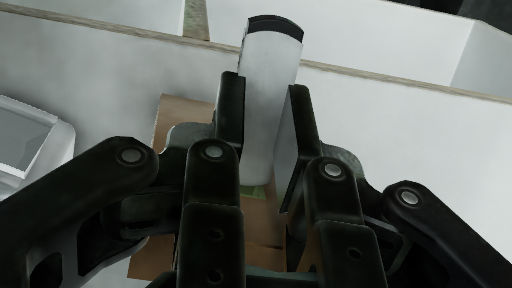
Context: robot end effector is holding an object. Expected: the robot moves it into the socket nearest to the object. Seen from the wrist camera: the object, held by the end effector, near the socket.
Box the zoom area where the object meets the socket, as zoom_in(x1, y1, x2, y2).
zoom_in(130, 40, 370, 280)
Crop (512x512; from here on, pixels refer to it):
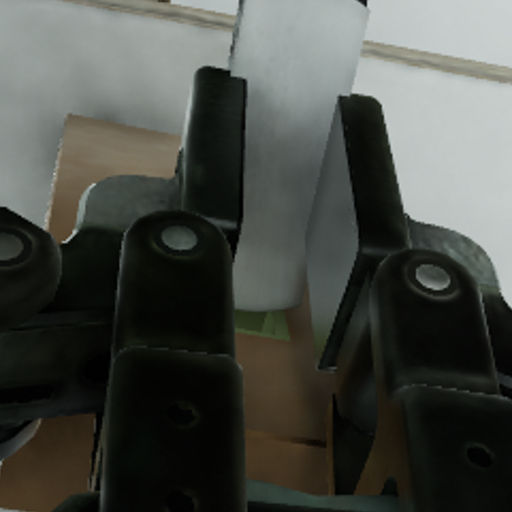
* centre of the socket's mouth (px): (215, 309)
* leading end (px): (241, 306)
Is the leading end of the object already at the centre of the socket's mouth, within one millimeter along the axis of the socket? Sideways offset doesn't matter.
yes
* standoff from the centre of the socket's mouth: 0.000 m
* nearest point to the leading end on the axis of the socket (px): (215, 306)
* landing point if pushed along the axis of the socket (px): (240, 309)
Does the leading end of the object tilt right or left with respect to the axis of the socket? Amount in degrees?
right, 3 degrees
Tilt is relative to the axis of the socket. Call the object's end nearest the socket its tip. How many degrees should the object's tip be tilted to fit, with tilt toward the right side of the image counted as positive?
-3°
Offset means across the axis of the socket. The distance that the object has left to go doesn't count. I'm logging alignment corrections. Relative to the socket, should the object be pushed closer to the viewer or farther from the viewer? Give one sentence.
It should be pushed closer to the viewer.
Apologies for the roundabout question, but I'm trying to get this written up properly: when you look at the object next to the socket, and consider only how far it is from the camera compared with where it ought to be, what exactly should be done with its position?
Move it closer to the camera
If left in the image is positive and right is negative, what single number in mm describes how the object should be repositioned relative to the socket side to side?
+4 mm
